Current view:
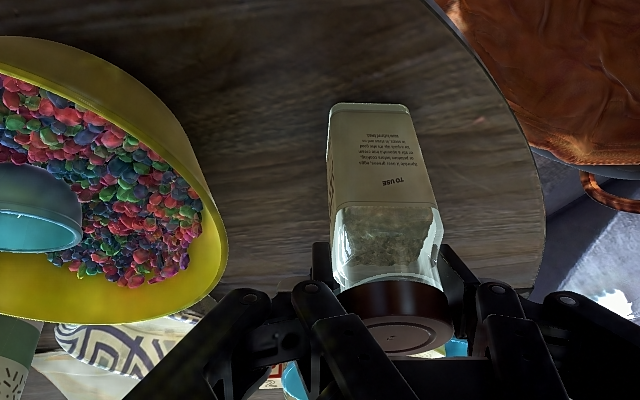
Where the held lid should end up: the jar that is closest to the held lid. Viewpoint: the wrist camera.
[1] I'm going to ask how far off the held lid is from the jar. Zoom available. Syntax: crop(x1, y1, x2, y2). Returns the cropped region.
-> crop(270, 210, 460, 400)
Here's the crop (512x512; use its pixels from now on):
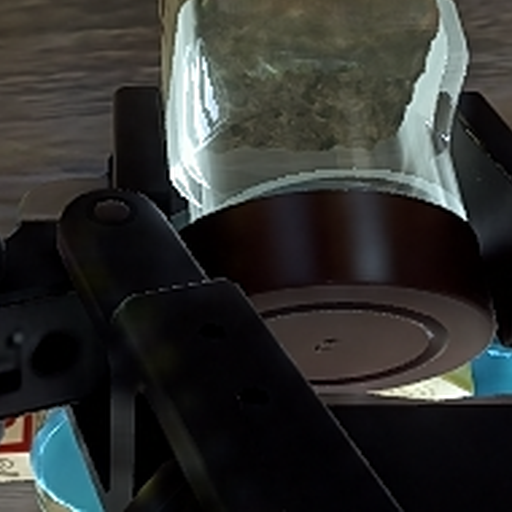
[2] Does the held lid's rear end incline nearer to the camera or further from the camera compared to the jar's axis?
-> further
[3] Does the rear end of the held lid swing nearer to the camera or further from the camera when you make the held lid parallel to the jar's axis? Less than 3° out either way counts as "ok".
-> nearer
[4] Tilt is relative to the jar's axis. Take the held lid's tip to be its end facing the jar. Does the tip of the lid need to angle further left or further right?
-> Further left
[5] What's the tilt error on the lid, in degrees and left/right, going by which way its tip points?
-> 2° right
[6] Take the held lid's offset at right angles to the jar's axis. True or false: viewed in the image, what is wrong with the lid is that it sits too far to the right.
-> False
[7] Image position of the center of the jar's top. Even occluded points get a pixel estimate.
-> (328, 242)
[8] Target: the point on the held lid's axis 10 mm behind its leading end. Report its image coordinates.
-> (324, 330)
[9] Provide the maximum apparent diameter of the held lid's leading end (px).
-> 320
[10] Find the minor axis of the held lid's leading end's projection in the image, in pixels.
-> 128
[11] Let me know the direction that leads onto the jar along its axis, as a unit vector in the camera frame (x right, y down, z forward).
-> [-0.02, -0.74, 0.68]
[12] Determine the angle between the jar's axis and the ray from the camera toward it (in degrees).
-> 62
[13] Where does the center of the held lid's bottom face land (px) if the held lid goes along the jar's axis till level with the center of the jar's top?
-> (314, 246)
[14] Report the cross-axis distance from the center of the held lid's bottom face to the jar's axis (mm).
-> 2.2
